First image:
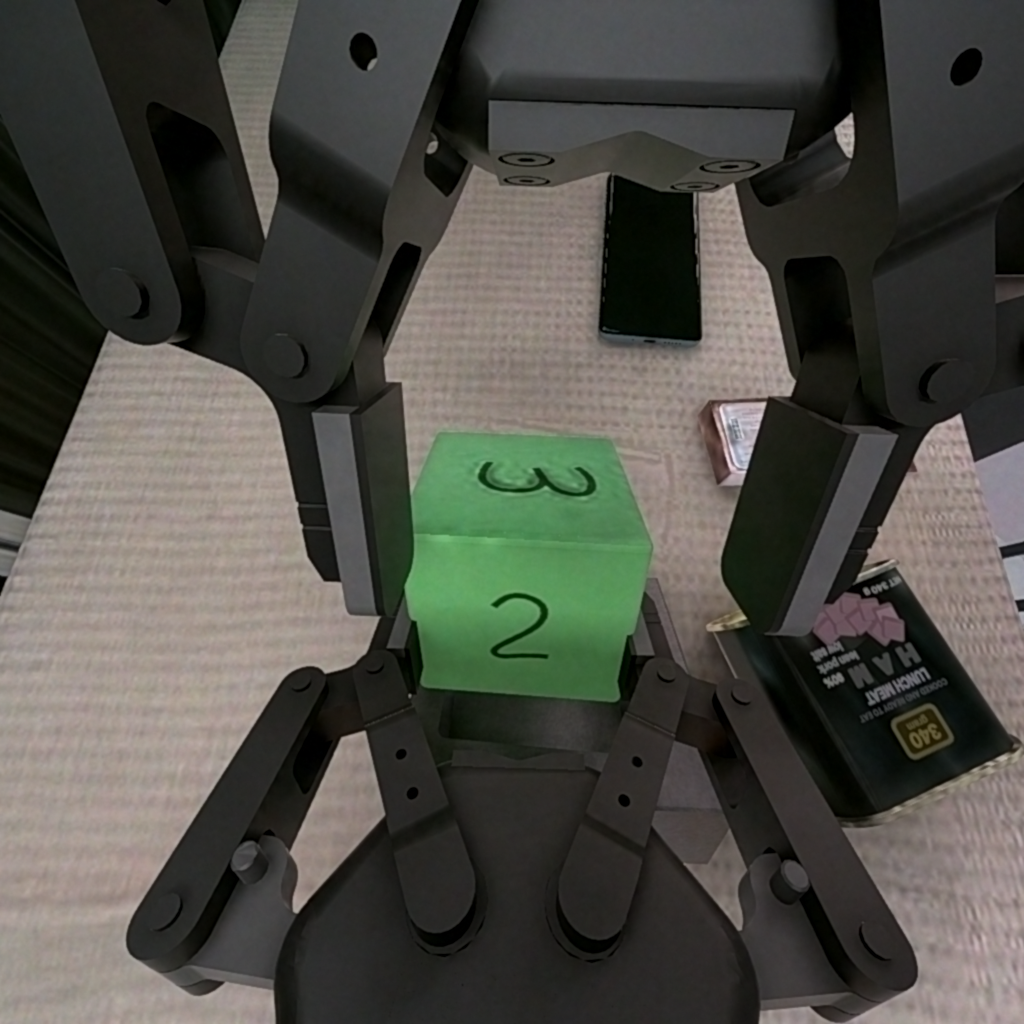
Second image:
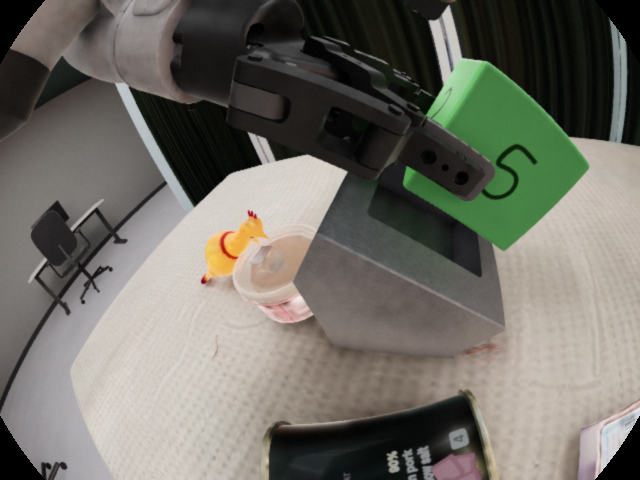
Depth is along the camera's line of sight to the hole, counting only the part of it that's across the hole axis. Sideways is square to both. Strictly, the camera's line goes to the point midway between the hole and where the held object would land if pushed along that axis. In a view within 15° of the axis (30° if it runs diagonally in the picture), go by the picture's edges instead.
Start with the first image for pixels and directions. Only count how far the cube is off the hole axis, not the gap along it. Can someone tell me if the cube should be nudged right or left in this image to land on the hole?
It should be nudged right.
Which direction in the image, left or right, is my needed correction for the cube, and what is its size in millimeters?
Right, 9 mm
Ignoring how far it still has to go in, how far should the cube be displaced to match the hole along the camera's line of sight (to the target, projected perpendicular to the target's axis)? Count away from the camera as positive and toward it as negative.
-6 mm
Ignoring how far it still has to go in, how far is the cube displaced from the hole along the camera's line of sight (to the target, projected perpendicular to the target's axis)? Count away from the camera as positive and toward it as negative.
+6 mm
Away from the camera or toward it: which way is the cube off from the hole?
away
